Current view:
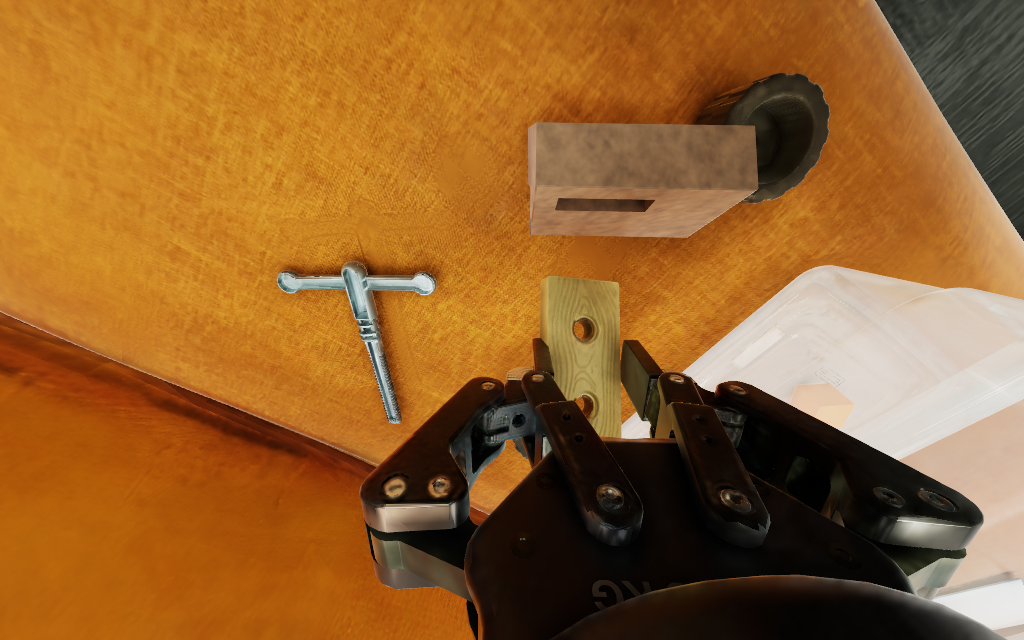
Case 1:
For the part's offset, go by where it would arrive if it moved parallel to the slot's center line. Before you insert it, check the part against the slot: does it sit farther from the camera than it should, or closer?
Farther
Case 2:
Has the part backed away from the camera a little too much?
Yes
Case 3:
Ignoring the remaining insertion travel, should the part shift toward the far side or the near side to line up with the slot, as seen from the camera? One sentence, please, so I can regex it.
It should shift toward the near side.
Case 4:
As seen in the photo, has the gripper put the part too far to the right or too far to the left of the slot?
It has put it too far to the left.
